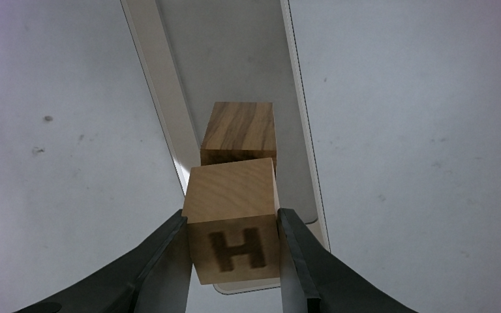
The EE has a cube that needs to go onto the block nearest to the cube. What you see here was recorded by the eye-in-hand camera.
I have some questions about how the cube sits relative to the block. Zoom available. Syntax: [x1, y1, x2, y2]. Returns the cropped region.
[160, 90, 340, 270]
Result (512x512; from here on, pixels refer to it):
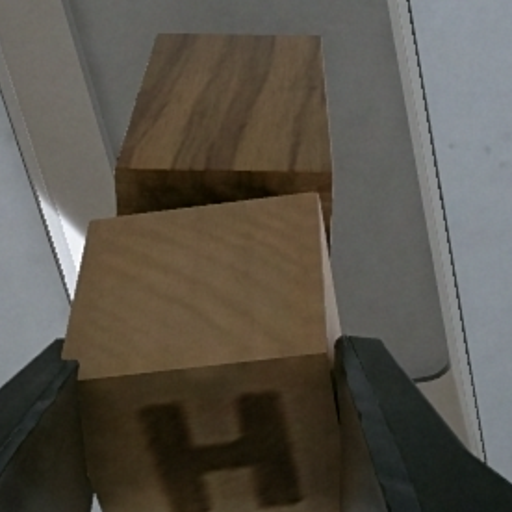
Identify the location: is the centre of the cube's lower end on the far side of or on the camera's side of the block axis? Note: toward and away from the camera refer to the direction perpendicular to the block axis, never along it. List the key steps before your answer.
Leading end at (222, 292), block at (224, 266)
Gap along the axis ≈ 5.7 mm
Pushed straight on, it lands at (224, 271)
Its miss has a component of 5.1 px away from the camera
Scale that way ≈ 6.38 px/mm
Offset = 5.1 / 6.38 = 0.8 mm
Answer: far side
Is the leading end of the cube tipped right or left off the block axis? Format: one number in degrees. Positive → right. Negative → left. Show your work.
Leading end at (222, 292)
20 mm back along its center line: (217, 401)
If it were straight, that would be at (214, 378)
The difference has a component of 5.0 px right
At about 8.44 px/mm, that's 5.0 / 8.44 = 0.6 mm
Its tail end leans asin(0.6 / 20) = 2° that way, so its leading end points left
Answer: -2
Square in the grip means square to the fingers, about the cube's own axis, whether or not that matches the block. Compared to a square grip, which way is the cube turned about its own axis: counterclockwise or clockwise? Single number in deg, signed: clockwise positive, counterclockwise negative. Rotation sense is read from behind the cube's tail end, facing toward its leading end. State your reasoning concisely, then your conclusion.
Across its leading end, its midline runs from (114, 305) to (332, 279)
Square in the fingers, that would run from (111, 292) to (333, 293)
So it's rolled about 9° counterclockwise
Answer: -9
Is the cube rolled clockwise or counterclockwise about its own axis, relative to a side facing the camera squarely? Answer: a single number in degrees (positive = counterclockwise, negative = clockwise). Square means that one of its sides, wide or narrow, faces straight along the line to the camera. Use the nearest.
12
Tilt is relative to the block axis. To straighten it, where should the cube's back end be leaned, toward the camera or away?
It should be leaned toward the camera.
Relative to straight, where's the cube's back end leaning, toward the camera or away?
It's leaning away from the camera.
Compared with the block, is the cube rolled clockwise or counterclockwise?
counterclockwise
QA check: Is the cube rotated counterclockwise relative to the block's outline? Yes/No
Yes
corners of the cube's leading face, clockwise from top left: (87, 218), (318, 189), (345, 361), (137, 384)
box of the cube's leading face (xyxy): [87, 189, 345, 384]
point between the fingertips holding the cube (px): (214, 322)
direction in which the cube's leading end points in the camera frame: [0.01, -0.58, 0.82]
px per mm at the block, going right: 7.3
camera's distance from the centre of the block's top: 16.4 cm
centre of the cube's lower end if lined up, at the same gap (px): (221, 287)
